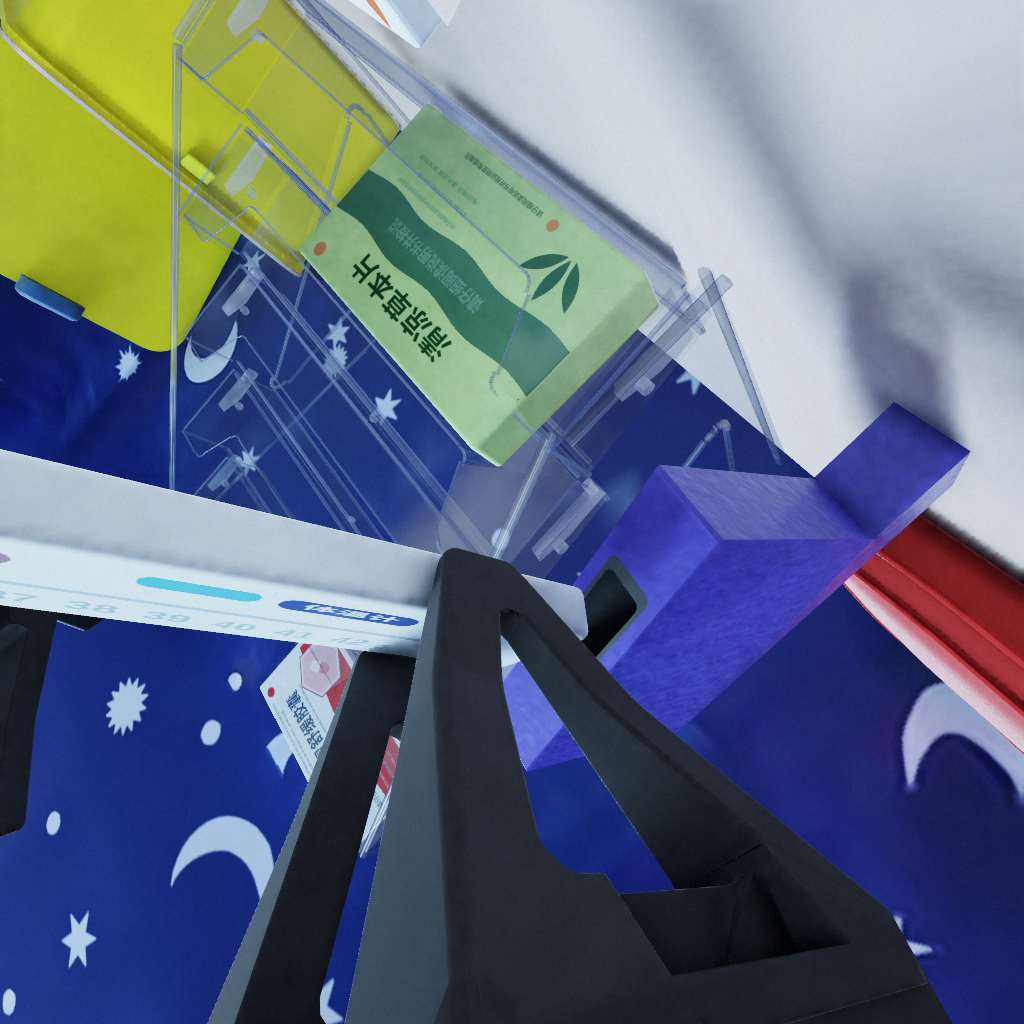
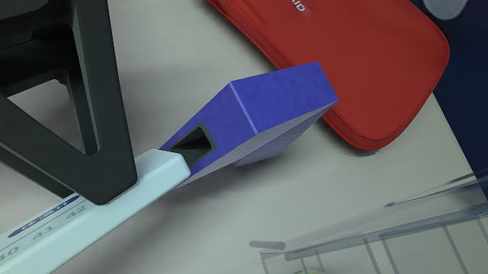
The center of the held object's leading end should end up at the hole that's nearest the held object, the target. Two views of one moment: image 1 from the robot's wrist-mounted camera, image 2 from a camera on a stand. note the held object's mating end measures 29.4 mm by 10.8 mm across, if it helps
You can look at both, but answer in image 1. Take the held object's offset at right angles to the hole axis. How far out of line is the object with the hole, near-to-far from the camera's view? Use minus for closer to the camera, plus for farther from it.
+2 mm
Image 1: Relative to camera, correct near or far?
Near
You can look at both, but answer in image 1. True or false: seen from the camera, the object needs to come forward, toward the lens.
True
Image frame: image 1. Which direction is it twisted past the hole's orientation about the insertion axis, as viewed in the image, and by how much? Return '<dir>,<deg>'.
clockwise,22
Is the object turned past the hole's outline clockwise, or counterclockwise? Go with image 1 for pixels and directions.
clockwise
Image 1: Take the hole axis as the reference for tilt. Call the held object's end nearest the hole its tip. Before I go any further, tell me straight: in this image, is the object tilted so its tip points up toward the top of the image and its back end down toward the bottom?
No
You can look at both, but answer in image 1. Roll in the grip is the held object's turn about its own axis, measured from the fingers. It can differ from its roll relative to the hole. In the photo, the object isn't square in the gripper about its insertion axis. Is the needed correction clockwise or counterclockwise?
Counterclockwise
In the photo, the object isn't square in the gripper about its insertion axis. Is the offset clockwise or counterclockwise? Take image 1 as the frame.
Clockwise
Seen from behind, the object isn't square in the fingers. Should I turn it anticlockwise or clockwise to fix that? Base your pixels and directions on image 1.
anticlockwise
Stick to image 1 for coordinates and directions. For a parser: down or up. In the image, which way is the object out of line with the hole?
up
